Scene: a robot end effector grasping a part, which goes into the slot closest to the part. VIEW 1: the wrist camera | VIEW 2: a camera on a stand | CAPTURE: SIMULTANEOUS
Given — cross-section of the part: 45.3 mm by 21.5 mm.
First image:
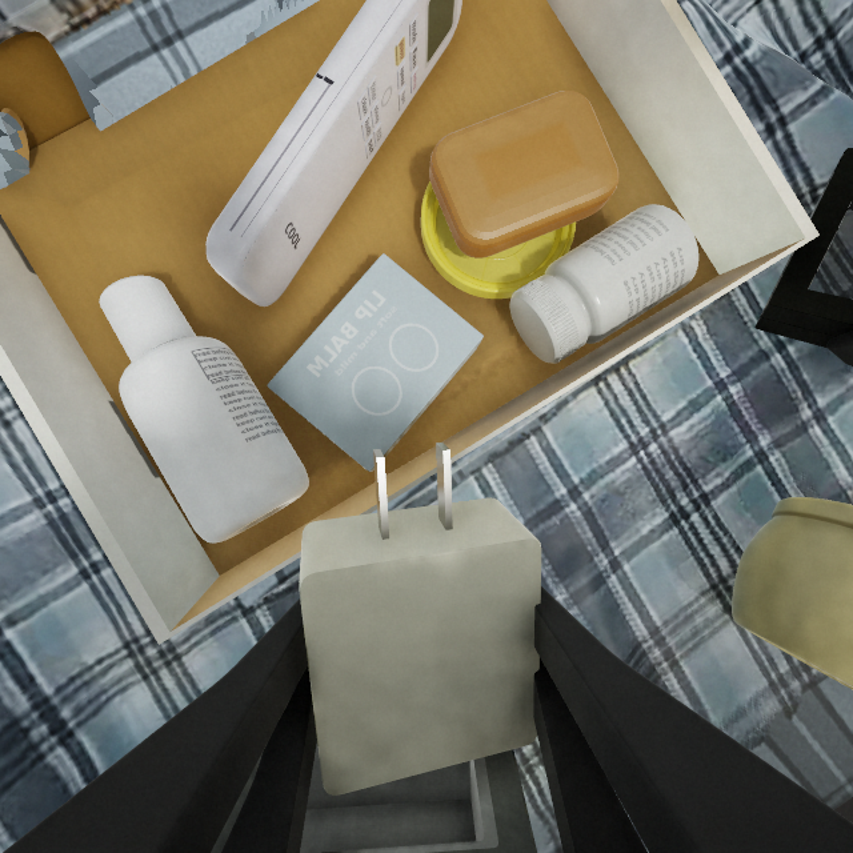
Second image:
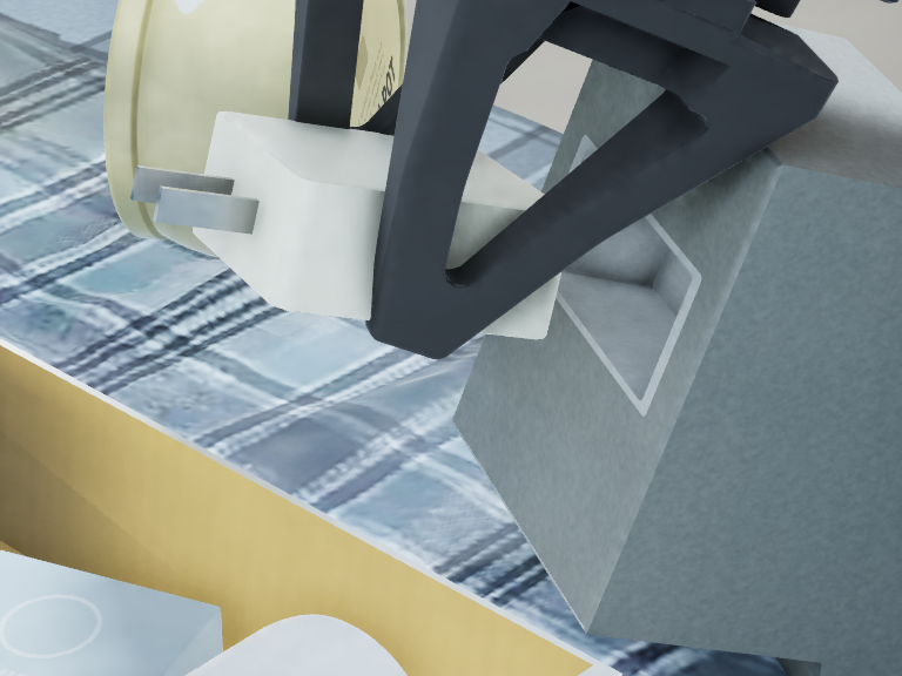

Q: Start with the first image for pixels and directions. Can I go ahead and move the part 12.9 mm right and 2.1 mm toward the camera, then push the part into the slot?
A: No. That move goes the wrong way. Swing the part's back end 2.8 degrees toward the camera, pivoting on its leading end. Twist it 11.3 degrees clockwise, as seen from its back end. Shift the part 12.9 mm left and 2.1 mm toward the camera. Then guide it straight in.

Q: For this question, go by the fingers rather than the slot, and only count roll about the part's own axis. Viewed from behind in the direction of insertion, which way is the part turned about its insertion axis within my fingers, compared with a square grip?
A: Anticlockwise

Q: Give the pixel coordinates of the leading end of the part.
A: [425, 727]

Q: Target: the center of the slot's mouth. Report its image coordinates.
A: [372, 788]

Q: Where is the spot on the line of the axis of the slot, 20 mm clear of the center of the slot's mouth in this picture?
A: [365, 719]

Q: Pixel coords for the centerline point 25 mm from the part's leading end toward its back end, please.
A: [420, 631]

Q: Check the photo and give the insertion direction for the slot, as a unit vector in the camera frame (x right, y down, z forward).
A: [0.04, 0.96, 0.28]

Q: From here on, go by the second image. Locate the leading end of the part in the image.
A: [512, 241]

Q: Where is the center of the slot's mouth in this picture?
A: [613, 271]

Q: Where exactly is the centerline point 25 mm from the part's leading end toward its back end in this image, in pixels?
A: [377, 223]

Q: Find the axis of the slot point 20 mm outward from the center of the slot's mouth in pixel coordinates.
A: [507, 252]

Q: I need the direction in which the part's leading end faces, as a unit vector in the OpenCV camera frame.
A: [0.90, 0.10, 0.42]

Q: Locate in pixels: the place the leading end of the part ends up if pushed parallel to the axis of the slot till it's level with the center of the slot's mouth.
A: [579, 253]

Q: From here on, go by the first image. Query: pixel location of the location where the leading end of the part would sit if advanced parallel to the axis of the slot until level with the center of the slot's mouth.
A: [427, 770]
